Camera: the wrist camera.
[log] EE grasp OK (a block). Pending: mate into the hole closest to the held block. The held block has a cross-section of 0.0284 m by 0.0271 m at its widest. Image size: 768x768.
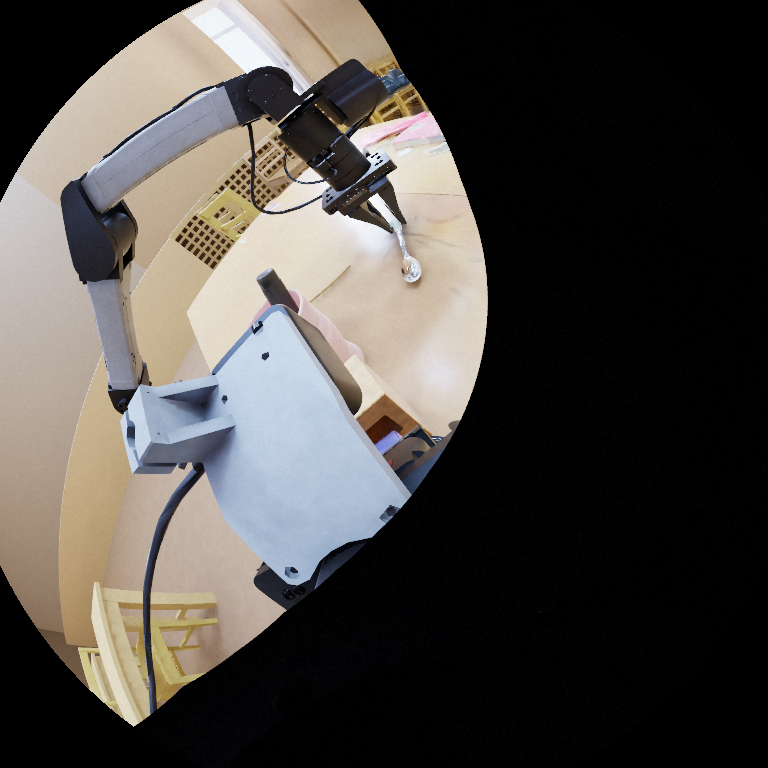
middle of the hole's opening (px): [379, 435]
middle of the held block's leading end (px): [384, 446]
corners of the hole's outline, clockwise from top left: [351, 443], [385, 414], [404, 428], [373, 453]
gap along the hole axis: 6.4 mm
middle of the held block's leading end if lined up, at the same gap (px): [383, 442]
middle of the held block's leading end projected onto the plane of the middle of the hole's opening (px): [380, 439]
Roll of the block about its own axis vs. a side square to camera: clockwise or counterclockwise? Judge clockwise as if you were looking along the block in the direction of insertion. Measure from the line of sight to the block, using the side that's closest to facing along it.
counterclockwise
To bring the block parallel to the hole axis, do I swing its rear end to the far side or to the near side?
near side
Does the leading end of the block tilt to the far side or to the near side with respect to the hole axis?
near side
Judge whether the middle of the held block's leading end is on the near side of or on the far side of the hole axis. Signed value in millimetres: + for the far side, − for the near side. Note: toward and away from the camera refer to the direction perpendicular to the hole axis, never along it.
5.6
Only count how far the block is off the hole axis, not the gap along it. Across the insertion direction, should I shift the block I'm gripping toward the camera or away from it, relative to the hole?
I should shift it toward the camera.
